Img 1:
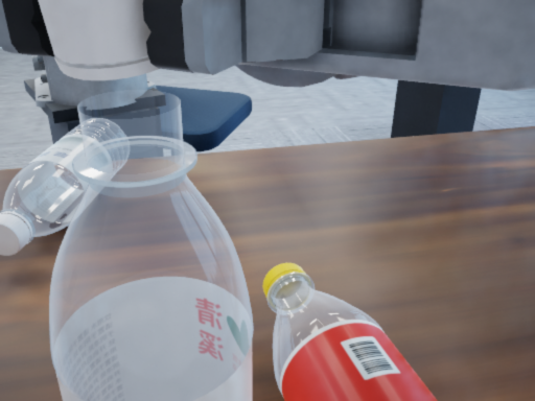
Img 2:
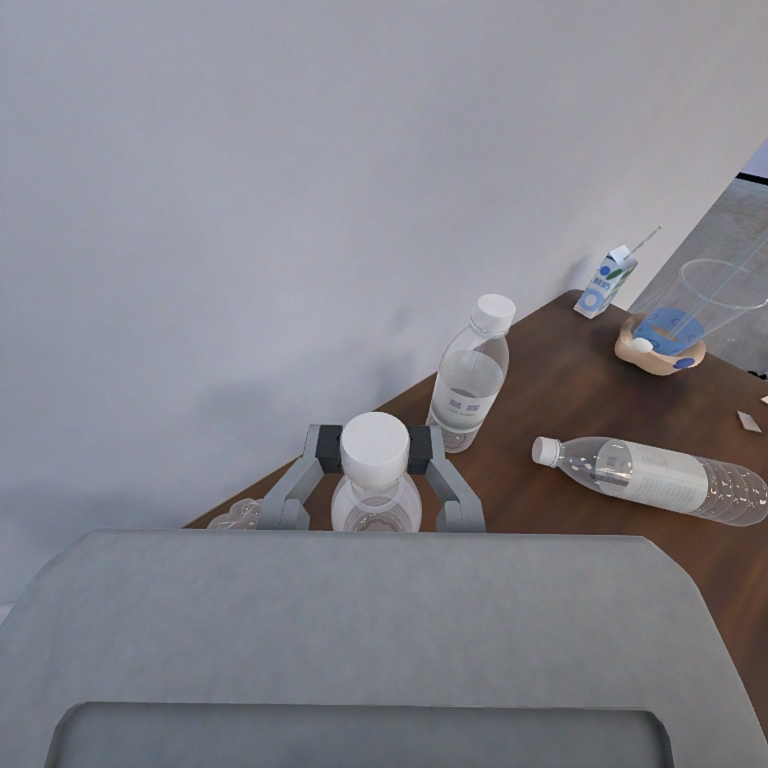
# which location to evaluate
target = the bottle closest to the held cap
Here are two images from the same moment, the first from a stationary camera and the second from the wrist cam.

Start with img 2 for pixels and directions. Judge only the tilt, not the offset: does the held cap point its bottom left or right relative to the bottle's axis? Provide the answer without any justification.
left

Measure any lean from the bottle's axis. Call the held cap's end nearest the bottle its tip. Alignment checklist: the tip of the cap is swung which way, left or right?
left

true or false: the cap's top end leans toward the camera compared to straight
false

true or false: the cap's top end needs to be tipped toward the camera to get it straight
true

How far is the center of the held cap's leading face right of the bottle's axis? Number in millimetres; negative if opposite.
0.5

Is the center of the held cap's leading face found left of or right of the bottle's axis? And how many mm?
0.5 mm right

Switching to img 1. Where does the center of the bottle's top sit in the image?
[136, 154]

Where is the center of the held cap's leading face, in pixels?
[122, 55]

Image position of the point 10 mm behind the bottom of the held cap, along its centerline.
[113, 14]

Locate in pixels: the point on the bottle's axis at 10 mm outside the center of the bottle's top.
[132, 119]

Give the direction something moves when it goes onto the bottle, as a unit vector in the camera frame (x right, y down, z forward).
[-0.01, 0.89, 0.46]

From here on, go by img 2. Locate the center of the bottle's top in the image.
[374, 480]

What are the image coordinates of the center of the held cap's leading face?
[374, 460]

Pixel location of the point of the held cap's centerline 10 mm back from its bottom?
[374, 447]

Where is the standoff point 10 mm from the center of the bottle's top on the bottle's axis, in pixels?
[374, 473]

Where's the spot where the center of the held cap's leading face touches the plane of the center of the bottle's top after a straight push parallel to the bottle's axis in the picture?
[375, 480]

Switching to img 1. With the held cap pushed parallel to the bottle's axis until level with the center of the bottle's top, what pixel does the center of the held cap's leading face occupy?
[134, 154]
